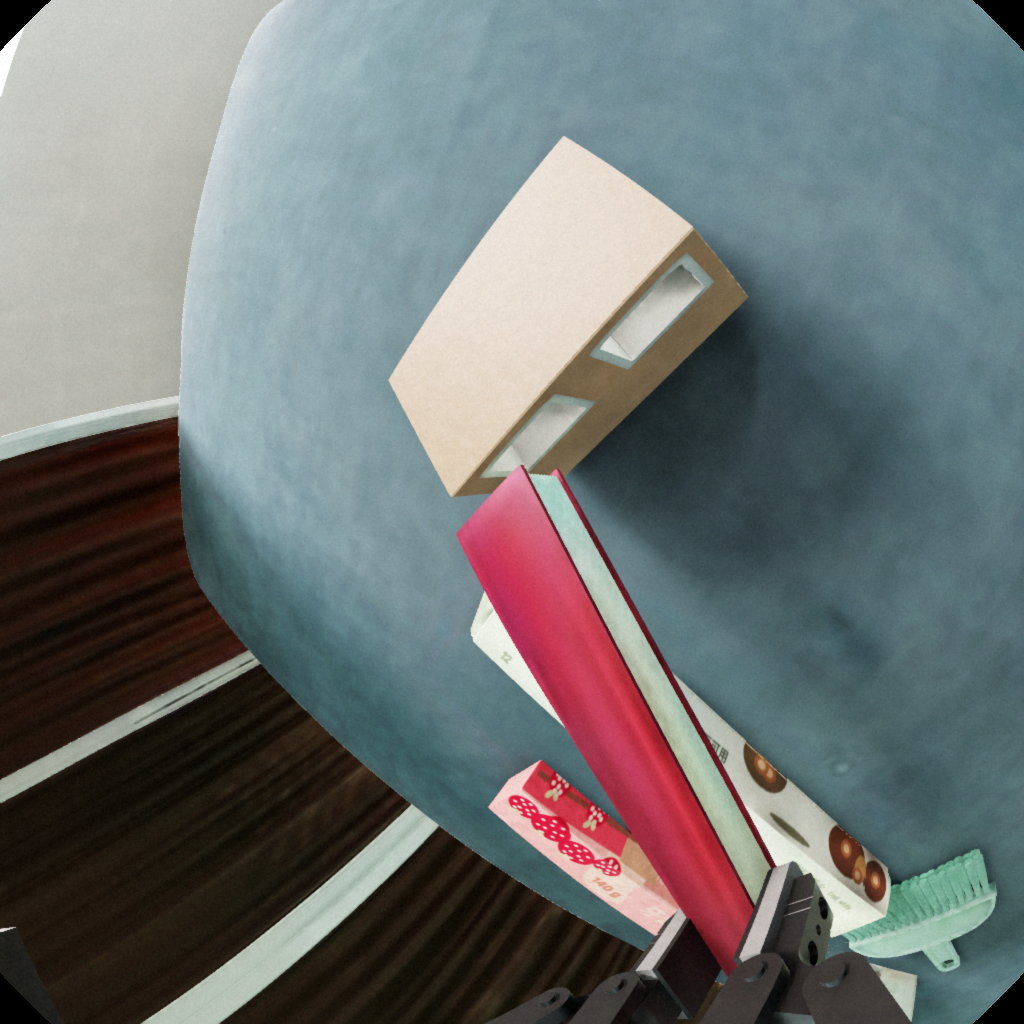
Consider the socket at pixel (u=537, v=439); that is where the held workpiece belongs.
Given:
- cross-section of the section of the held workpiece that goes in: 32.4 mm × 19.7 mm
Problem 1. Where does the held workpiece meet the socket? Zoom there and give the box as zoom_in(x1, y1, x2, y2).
zoom_in(270, 320, 860, 910)
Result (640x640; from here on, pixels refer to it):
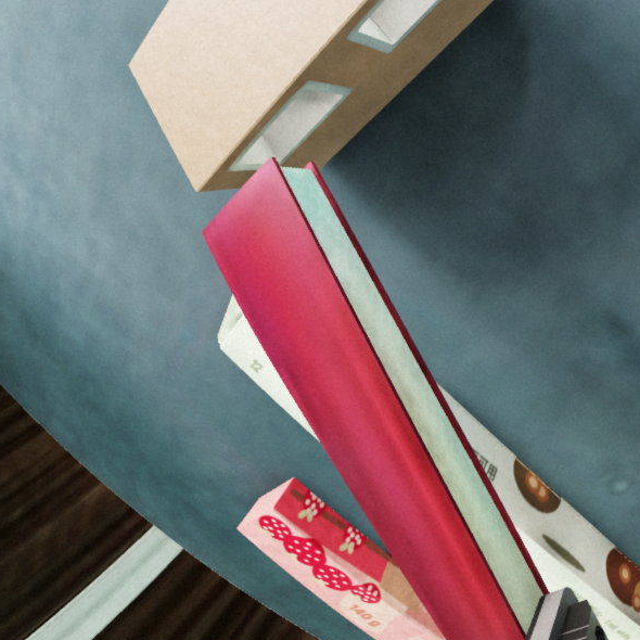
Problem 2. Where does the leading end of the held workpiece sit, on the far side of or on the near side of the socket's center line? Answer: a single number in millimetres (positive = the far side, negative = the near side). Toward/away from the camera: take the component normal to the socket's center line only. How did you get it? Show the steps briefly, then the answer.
Leading end at x=256, y=197, socket at x=289, y=129
Gap along the axis ≈ 18.6 mm
Pushed straight in, it lands at x=225, y=145
Its miss has a component of 21.0 px to the near side
Scale that way ≈ 1.44 px/mm
Offset = 21.0 / 1.44 = 14.6 mm
Final answer: -14.6
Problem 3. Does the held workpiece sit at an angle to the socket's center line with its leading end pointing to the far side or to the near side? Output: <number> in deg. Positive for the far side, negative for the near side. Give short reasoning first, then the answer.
If it were straight, the held workpiece would be seen about 70° from end-on
It's seen about 65° from end-on
Its rear end leans 70 - 65 = 5° to the near side, so its leading end points to the far side
Final answer: 5
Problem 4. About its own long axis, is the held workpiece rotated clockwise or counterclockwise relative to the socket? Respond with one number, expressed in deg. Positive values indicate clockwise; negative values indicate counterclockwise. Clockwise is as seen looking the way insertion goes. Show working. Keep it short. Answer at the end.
Across its leading end, its midline runs from x=224, y=231 to x=292, y=158
Matched to the socket, that would run from x=226, y=231 to x=290, y=157
So it's rolled about 3° clockwise
Final answer: 3
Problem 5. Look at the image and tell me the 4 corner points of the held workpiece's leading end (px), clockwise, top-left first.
x=269, y=155, x=313, y=160, x=246, y=230, x=199, y=232
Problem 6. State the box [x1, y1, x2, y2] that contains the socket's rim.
[235, 88, 344, 164]
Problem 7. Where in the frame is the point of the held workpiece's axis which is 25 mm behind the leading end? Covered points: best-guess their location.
x=301, y=272
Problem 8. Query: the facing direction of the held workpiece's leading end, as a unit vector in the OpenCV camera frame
[-0.47, -0.79, 0.40]
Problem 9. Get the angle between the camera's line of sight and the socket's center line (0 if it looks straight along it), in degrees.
65
